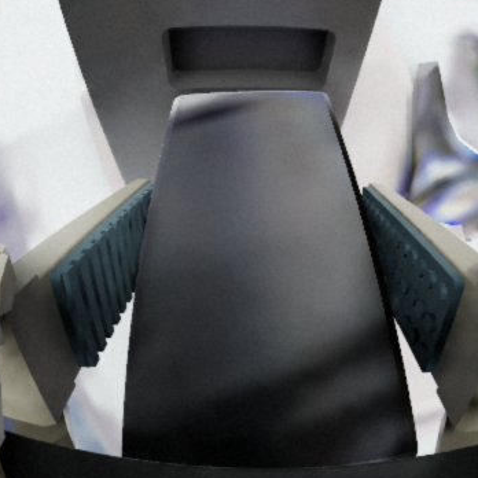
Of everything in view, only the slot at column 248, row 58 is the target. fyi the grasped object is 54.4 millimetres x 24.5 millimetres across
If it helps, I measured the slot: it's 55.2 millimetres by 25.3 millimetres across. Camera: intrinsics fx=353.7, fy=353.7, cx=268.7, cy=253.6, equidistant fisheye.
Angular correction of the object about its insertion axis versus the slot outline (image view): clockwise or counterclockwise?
clockwise
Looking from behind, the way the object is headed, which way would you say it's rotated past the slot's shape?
Counterclockwise.
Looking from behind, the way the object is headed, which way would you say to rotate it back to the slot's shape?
Clockwise.
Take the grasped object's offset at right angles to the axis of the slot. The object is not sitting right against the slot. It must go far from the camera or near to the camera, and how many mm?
Near to the camera, by 23.2 mm.
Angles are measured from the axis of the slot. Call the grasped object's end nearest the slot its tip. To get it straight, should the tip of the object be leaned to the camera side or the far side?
Lean it 8° to the camera side.
